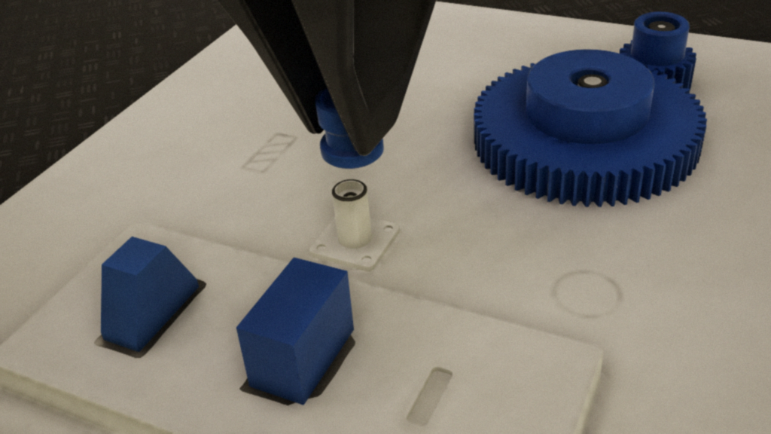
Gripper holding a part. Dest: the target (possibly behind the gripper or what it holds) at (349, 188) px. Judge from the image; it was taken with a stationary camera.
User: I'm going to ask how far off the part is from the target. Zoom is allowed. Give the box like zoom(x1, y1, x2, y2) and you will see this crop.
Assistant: zoom(300, 130, 400, 230)
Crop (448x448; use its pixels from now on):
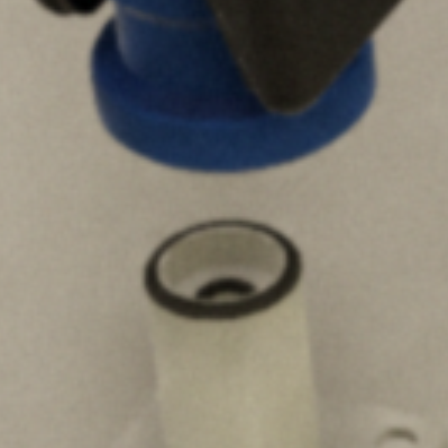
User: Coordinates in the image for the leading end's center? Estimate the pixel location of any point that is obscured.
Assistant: (236, 96)
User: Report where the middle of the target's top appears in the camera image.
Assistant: (221, 263)
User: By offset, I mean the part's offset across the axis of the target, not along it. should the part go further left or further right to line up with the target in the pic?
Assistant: further left
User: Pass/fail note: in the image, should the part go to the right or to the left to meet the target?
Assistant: To the left
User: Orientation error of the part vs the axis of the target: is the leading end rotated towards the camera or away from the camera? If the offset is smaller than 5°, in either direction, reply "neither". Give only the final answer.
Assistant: neither
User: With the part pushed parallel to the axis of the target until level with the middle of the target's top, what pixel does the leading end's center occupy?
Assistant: (251, 232)
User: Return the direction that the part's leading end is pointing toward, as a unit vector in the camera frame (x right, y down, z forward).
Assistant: [0.06, 0.78, 0.62]
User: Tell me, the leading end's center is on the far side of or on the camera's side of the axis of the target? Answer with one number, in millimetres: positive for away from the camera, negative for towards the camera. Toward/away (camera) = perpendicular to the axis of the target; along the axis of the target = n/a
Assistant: +2.5
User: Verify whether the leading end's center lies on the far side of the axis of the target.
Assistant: Yes
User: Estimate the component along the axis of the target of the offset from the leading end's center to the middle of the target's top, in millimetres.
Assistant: 8.6 mm
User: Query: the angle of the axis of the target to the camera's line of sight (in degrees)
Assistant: 54°
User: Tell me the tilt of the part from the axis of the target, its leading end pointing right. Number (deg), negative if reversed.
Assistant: 0
